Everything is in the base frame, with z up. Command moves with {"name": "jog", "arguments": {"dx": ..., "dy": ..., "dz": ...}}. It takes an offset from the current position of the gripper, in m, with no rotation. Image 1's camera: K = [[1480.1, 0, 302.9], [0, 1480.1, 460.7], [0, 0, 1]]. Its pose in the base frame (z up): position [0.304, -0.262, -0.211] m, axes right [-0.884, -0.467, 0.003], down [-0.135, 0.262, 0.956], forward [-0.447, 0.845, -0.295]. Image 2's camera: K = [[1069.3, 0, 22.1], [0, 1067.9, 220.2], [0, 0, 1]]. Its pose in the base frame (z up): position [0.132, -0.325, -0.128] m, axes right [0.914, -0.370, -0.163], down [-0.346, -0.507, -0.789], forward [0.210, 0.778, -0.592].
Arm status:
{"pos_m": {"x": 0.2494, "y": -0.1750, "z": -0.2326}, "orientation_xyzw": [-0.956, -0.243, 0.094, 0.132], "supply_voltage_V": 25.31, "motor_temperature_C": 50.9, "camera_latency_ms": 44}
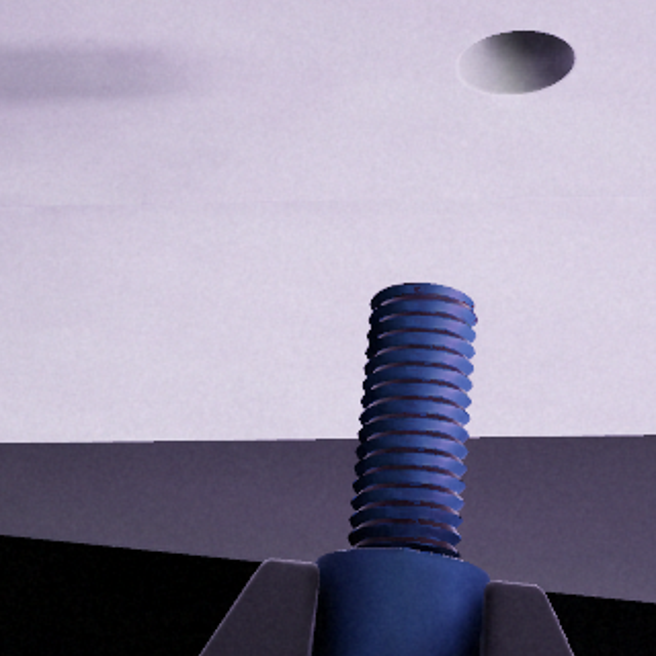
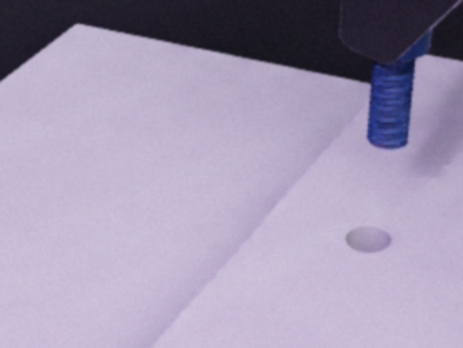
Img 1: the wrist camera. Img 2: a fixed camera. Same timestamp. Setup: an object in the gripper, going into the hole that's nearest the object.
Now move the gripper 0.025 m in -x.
{"name": "jog", "arguments": {"dx": -0.0250, "dy": 0.0000, "dz": 0.0000}}
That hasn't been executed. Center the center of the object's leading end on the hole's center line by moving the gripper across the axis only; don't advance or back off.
{"name": "jog", "arguments": {"dx": -0.0066, "dy": -0.0038, "dz": 0.0000}}
